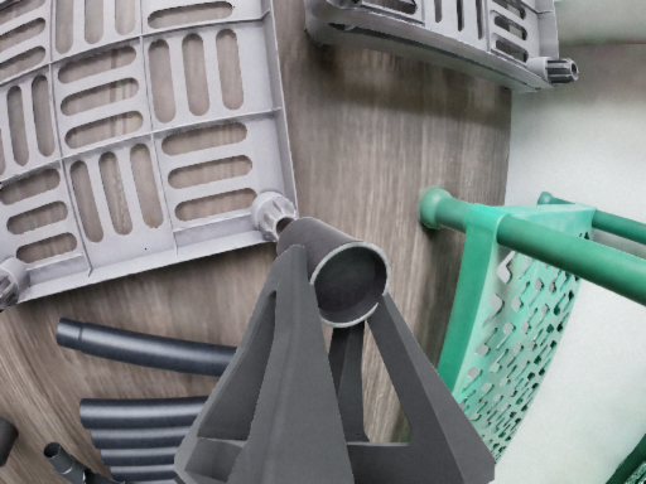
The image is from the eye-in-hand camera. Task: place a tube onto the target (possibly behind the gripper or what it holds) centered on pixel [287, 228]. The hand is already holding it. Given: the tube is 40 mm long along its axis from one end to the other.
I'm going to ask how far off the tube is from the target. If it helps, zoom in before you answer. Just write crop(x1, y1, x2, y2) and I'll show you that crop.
crop(240, 150, 370, 280)
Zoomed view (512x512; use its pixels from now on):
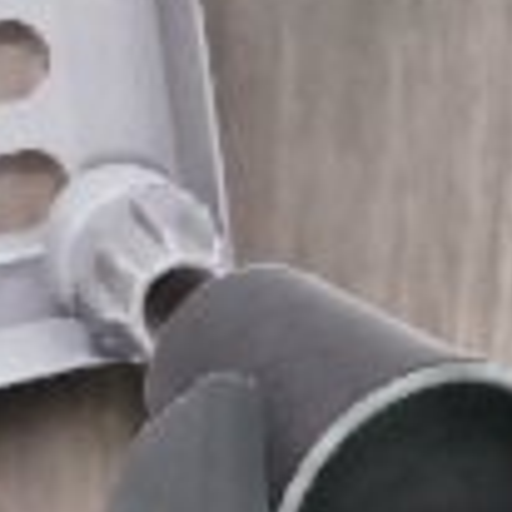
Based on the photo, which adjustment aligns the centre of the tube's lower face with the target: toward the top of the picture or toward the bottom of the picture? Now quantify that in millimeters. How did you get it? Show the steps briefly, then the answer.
Leading end at [250, 371], target at [186, 310]
Gap along the axis ≈ 31.7 mm
Pushed straight on, it lands at [171, 295]
Its miss has a component of 16.3 px toward the top of the picture
Scale that way ≈ 7.82 px/mm
Offset = 16.3 / 7.82 = 2.1 mm
Answer: 2.1 mm down
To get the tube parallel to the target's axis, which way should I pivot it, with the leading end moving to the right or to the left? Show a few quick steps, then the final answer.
Leading end at [250, 371]
30 mm back along its center line: [383, 489]
If it were straight, that would be at [367, 482]
The difference has a component of 16.4 px to the right
At about 11.71 px/mm, that's 16.4 / 11.71 = 1.4 mm
Its rear end leans asin(1.4 / 30) = 3° that way, so its leading end points to the left
Answer: Right
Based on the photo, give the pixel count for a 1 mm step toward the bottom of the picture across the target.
7.8
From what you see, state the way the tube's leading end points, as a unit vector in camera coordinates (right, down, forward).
[-0.41, -0.31, 0.86]
